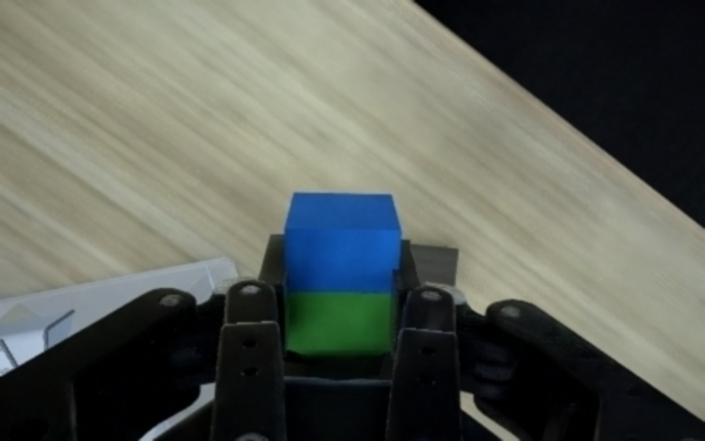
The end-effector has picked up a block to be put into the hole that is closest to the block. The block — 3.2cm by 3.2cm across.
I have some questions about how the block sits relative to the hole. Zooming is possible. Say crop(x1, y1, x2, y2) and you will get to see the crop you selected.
crop(190, 140, 480, 430)
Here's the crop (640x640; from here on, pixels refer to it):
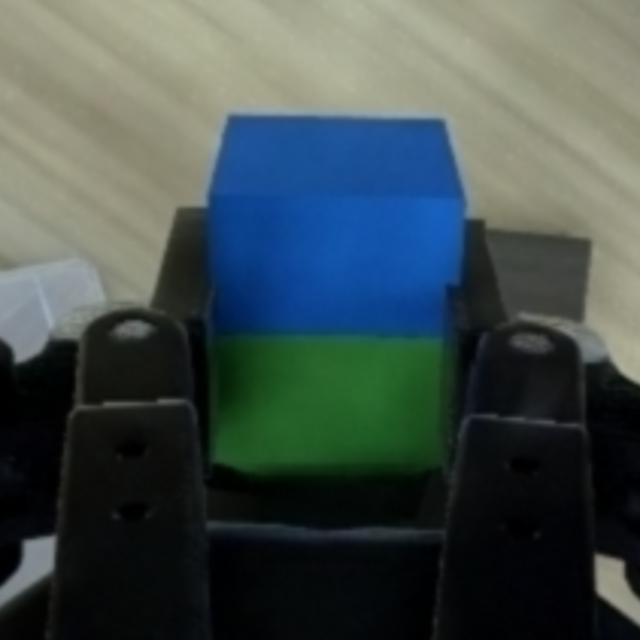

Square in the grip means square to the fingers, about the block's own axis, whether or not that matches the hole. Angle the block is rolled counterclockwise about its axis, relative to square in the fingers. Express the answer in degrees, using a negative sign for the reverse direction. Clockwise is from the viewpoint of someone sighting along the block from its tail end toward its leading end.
1

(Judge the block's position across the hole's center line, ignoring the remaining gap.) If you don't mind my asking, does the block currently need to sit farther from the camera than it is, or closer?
farther

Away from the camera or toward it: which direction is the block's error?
Toward the camera.

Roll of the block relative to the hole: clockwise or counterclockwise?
counterclockwise

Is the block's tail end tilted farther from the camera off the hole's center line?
no
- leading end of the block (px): (330, 431)
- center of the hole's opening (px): (327, 442)
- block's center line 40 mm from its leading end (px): (336, 176)
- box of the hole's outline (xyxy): [185, 378, 451, 520]
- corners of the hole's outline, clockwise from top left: (254, 378), (451, 404), (415, 520), (185, 485)
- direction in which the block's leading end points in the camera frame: [-0.03, 0.94, 0.35]
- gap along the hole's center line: 3 mm
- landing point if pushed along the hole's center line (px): (329, 449)
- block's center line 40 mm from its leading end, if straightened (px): (336, 172)
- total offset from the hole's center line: 2 mm
